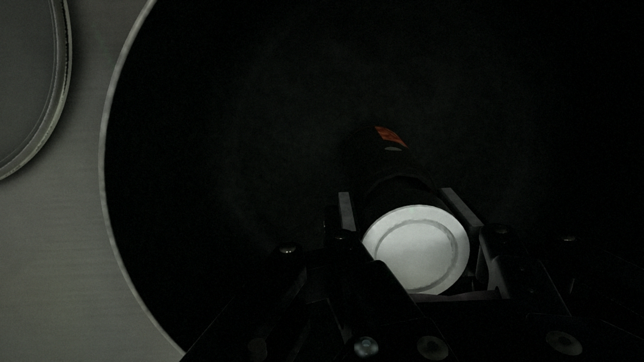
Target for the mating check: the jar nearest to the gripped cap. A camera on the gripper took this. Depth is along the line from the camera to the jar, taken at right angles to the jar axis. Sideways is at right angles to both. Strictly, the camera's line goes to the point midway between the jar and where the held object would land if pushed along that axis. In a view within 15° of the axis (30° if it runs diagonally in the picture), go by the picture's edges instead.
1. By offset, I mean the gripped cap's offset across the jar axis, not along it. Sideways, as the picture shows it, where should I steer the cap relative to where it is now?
Further right

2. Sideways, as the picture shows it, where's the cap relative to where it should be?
Too far left

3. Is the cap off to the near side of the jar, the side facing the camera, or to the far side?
far

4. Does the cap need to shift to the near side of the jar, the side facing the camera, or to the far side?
near

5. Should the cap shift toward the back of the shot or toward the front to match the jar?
Toward the front
